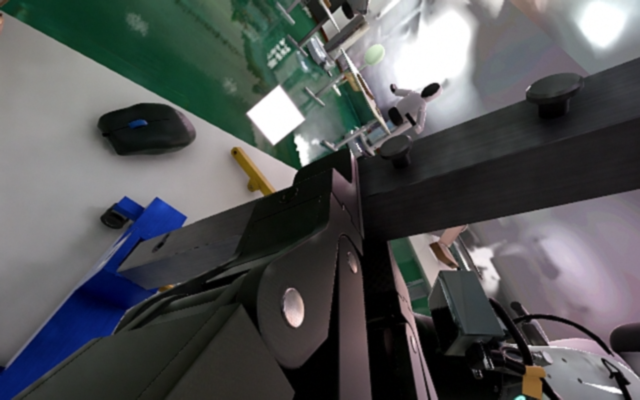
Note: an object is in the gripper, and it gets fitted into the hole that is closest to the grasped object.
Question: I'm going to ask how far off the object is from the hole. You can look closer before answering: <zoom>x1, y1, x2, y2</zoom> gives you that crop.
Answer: <zoom>50, 120, 260, 330</zoom>
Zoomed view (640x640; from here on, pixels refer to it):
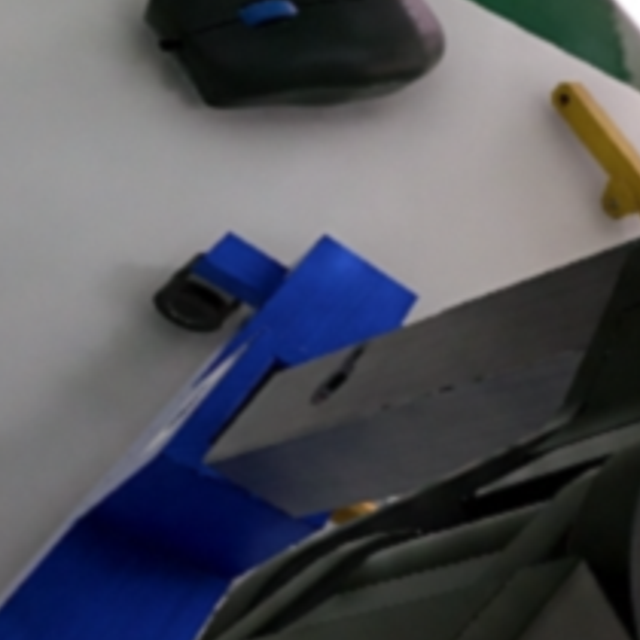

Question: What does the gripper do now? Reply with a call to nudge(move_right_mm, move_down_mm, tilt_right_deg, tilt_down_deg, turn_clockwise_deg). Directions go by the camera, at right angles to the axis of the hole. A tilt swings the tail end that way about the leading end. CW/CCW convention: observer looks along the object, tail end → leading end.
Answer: nudge(2.2, -10.6, -8, -7, -1)

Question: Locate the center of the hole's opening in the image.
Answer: (293, 425)

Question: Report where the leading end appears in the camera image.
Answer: (286, 444)

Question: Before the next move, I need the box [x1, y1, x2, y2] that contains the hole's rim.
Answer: [207, 358, 365, 494]

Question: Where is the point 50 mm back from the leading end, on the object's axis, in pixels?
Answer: (455, 395)

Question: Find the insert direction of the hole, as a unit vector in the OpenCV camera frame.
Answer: [-0.78, 0.45, 0.43]

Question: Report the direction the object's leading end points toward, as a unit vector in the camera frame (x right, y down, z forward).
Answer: [-0.85, 0.27, 0.44]

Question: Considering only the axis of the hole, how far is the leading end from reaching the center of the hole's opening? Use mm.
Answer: 13 mm

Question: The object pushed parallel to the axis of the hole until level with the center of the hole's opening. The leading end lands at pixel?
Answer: (254, 466)
